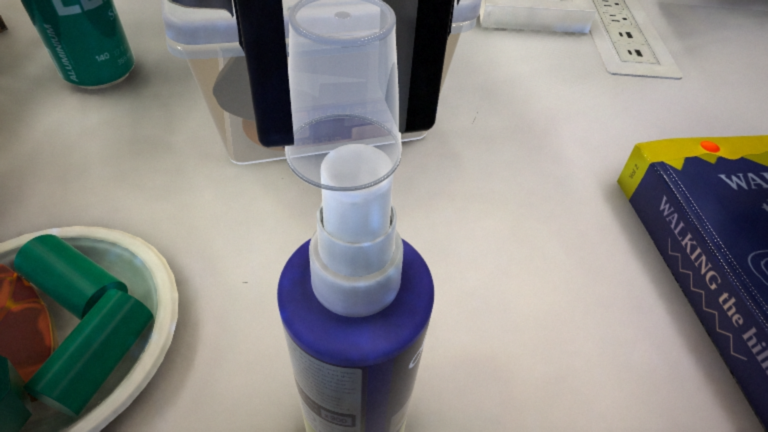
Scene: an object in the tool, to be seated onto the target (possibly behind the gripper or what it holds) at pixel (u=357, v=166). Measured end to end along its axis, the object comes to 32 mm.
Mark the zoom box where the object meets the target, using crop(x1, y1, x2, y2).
crop(190, 0, 480, 290)
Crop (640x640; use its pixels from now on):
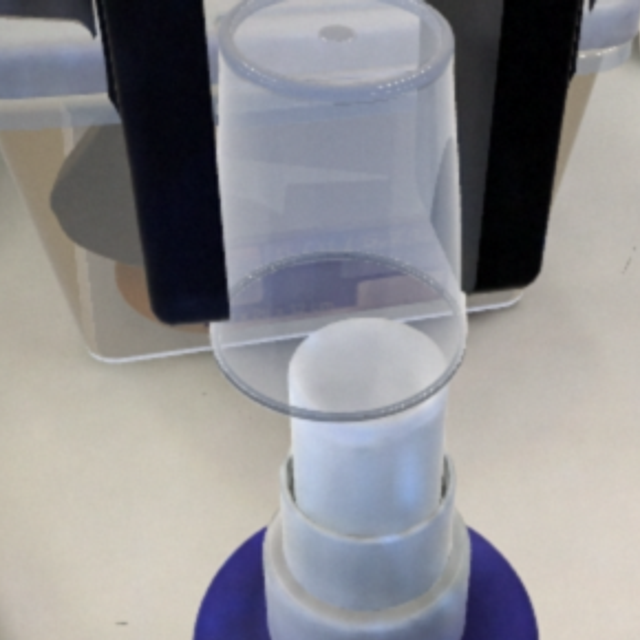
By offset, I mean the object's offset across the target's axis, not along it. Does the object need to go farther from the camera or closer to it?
Farther from the camera, by 3.2 mm.
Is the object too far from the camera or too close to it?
Too close to the camera, by 3.2 mm.
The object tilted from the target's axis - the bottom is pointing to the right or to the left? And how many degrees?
Left, 0.6°
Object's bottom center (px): (339, 333)
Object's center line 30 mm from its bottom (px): (337, 49)
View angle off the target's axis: 47.0°
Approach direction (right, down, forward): [-0.05, 0.66, 0.75]
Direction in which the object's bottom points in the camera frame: [-0.06, 0.66, 0.75]
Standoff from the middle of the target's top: 7.5 mm
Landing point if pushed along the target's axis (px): (340, 387)
